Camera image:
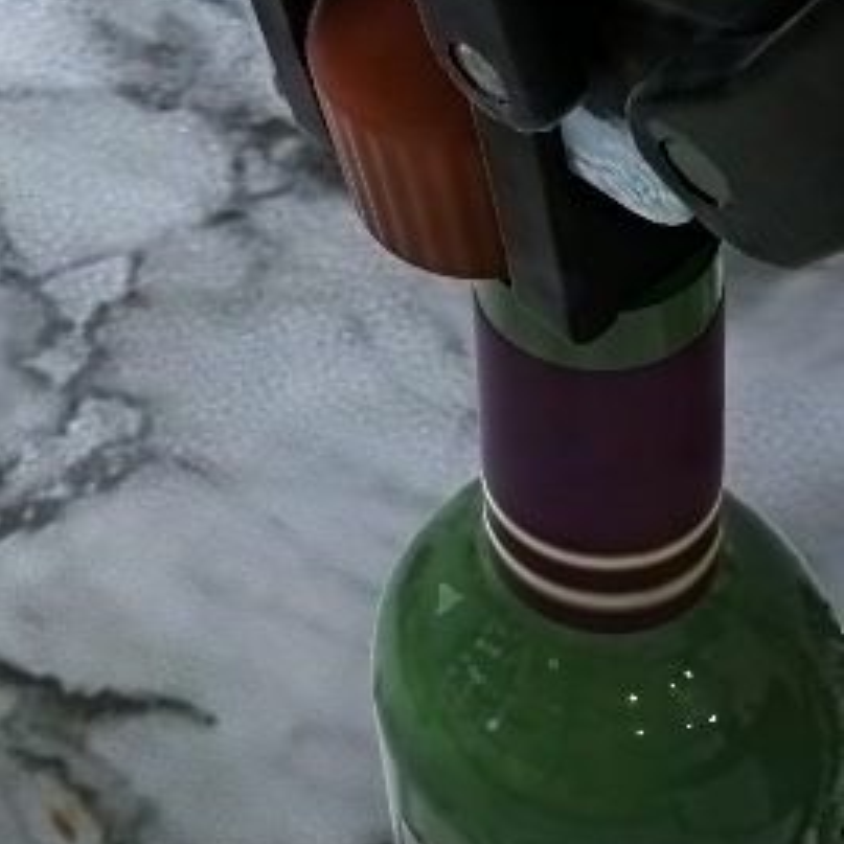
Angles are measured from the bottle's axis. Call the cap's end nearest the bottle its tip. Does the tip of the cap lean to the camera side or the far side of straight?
It leans to the far side, by 9°.

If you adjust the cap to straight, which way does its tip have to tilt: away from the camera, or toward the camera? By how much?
Toward the camera, 9 degrees

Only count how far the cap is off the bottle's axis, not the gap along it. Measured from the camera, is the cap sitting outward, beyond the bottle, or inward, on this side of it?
Outward

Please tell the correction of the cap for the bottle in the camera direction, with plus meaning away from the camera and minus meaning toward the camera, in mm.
-4.0 mm

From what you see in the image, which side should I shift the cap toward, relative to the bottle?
The right

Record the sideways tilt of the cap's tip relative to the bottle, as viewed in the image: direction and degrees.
Right, 5°

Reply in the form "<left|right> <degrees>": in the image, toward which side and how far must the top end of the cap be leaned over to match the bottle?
right 5

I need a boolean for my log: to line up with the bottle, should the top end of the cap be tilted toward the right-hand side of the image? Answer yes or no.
yes
